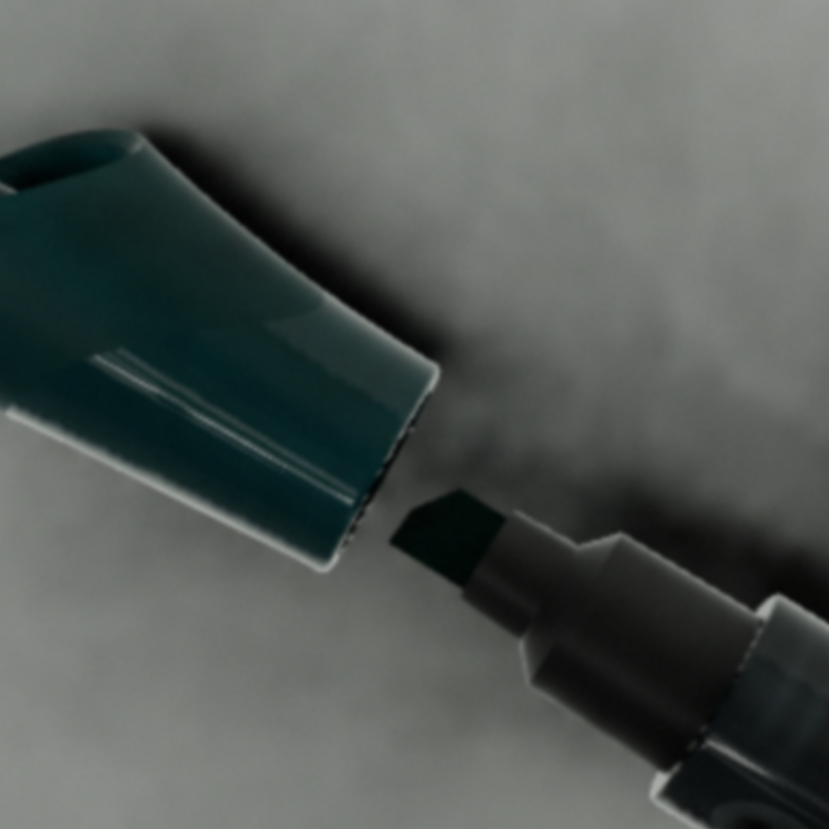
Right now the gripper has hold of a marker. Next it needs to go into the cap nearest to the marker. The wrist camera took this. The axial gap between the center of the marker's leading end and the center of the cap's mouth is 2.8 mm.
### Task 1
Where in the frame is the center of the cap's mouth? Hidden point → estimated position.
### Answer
(384, 471)
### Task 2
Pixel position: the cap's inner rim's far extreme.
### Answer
(386, 473)
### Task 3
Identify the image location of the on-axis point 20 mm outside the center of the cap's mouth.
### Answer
(635, 610)
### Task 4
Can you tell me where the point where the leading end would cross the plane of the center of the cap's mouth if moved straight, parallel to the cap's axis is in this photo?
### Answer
(370, 493)
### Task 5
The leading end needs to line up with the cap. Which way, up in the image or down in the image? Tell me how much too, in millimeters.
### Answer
up, 1.8 mm
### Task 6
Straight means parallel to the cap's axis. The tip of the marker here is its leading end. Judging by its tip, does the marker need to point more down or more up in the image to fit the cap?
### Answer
down
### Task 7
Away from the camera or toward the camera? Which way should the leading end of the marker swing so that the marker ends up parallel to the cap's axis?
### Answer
toward
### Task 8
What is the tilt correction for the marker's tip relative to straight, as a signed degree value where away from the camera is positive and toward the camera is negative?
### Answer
-3°
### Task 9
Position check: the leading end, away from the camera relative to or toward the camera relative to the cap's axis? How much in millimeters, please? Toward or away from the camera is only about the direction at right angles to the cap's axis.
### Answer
Unclear from this view: somewhere between 7.0 mm toward and 18.0 mm away. I'd look again from closer, or from another side.
